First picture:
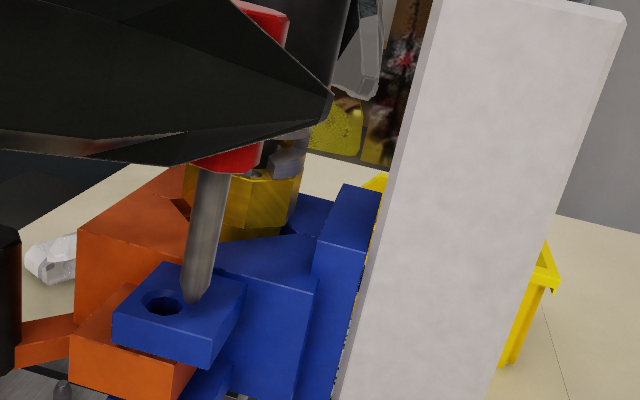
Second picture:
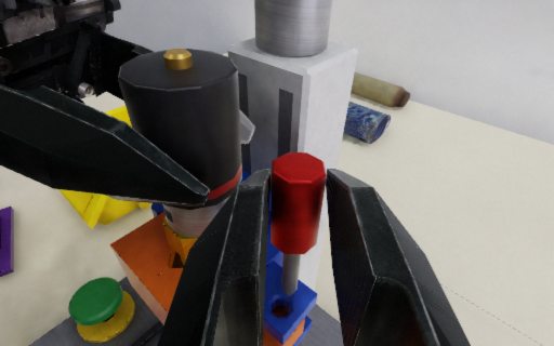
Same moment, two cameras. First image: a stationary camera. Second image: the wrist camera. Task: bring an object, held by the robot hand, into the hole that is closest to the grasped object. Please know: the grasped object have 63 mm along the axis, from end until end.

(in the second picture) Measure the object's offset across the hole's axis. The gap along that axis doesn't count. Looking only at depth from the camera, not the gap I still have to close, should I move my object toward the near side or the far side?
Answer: Toward the near side.
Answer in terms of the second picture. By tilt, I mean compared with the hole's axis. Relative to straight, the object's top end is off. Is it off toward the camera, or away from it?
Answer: away
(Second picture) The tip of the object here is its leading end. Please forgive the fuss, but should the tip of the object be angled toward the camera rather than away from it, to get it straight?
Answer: No
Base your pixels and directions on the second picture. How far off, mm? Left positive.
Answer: -2.7 mm
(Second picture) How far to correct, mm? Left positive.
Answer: 2.7 mm
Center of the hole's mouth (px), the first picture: (164, 302)
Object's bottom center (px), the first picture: (190, 302)
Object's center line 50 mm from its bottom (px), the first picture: (233, 76)
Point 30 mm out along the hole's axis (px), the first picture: (179, 174)
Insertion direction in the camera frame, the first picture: [-0.19, 0.91, 0.38]
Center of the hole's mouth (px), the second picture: (280, 306)
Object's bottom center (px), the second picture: (288, 293)
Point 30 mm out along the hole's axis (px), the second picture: (283, 261)
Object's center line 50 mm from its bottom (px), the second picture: (296, 200)
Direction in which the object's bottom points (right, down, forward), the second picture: [-0.02, 0.80, 0.59]
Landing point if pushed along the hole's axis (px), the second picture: (288, 295)
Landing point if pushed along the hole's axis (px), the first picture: (190, 307)
